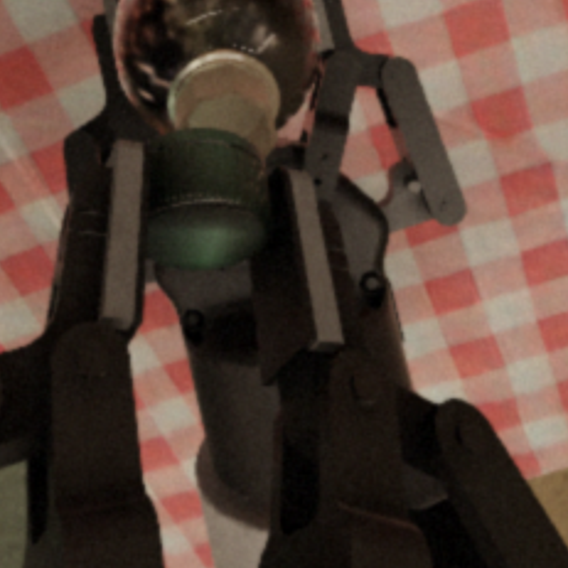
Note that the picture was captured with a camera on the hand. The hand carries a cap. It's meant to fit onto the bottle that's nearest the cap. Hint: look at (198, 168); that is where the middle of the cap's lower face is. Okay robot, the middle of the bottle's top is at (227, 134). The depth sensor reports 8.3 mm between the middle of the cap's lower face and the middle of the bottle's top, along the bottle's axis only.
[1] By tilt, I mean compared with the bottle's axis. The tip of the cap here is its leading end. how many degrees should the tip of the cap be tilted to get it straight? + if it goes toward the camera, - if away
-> -20°

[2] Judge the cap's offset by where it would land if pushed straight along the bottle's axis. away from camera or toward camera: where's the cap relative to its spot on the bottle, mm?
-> away from camera, 2.9 mm

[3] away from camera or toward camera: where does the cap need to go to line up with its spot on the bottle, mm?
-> toward camera, 2.9 mm

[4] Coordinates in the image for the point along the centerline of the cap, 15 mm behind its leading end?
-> (200, 229)

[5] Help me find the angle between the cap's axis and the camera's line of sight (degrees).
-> 55°

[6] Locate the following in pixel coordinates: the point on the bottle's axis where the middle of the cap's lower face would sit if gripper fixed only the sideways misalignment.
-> (229, 154)

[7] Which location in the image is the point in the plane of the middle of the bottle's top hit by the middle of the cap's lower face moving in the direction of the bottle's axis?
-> (197, 147)

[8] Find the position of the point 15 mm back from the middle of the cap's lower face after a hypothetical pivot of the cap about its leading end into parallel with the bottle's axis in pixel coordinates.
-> (200, 211)
